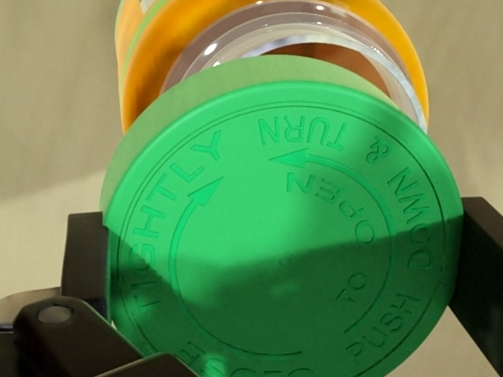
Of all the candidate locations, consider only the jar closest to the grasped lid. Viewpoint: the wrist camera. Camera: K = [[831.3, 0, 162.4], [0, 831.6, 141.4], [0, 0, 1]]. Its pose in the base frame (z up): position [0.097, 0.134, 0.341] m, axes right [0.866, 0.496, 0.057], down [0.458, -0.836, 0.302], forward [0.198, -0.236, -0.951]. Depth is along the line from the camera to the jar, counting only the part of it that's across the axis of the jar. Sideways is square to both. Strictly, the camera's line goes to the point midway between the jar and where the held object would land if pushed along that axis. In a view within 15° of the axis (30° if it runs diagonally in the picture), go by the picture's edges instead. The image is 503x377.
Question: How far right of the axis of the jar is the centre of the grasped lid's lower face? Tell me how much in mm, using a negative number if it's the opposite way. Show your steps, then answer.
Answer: Leading end at [266, 218], jar at [306, 159]
Gap along the axis ≈ 33.7 mm
Pushed straight on, it lands at [242, 165]
Its miss has a component of 58.7 px left
Scale that way ≈ 4.06 px/mm
Offset = 58.7 / 4.06 = 14.5 mm
Answer: -14.5
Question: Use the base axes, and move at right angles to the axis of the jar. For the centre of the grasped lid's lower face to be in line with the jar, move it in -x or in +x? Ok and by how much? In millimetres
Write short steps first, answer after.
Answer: Move right ≈ 14.4 mm, along [0.50, 0.86, 0.00]
Move away from the camera ≈ 6.8 mm, along [0.86, -0.50, 0.00]
x: 14.4 × 0.5 + 6.8 × 0.86 = 13.0 mm
Answer: +x, 13.0 mm
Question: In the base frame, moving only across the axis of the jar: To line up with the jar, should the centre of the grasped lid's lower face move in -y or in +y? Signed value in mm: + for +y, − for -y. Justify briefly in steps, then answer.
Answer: Move right ≈ 14.4 mm, along [0.50, 0.86, 0.00]
Move away from the camera ≈ 6.8 mm, along [0.86, -0.50, 0.00]
y: 14.4 × 0.86 + 6.8 × -0.5 = 9.0 mm
Answer: 9.0
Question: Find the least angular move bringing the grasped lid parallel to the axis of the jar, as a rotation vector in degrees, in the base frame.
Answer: [-2, -1, 0]
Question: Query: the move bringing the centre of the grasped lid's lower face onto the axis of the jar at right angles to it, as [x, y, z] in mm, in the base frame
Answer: [13.1, 9.1, 0.0]
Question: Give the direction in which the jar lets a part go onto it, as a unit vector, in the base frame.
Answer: [0.00, 0.00, -1.00]
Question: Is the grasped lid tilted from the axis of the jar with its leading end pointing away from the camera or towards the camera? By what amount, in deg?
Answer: towards, 2°
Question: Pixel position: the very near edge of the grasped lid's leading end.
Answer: [184, 79]
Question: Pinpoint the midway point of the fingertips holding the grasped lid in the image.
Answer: [268, 236]
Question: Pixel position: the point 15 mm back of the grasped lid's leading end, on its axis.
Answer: [280, 251]
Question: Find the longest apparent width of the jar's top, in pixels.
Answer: 250 px
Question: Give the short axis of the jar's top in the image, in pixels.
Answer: 231 px
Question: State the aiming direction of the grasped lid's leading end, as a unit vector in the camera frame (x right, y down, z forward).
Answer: [-0.06, -0.33, 0.94]
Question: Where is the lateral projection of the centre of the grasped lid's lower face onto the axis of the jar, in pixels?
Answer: [342, 211]
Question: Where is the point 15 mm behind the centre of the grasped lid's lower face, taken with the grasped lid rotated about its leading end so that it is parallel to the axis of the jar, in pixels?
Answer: [280, 249]
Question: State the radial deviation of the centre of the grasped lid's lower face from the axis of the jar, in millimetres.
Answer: 15.9 mm
